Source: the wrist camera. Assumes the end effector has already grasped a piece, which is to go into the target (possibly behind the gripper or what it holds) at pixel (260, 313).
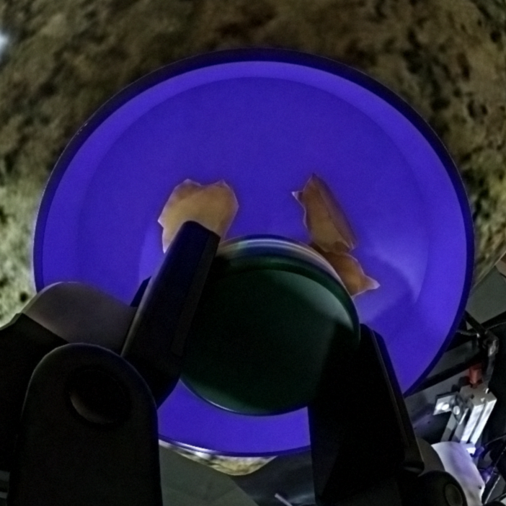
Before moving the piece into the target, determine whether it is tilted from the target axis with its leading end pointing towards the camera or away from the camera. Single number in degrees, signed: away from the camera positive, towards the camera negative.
1
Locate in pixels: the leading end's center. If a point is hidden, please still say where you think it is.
(260, 316)
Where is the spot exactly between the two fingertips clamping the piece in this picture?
(269, 306)
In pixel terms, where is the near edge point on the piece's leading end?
(252, 233)
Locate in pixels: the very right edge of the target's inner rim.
(464, 285)
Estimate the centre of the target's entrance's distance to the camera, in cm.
7.9 cm
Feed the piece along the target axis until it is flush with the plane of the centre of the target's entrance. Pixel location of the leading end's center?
(260, 313)
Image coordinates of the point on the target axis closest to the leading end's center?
(260, 315)
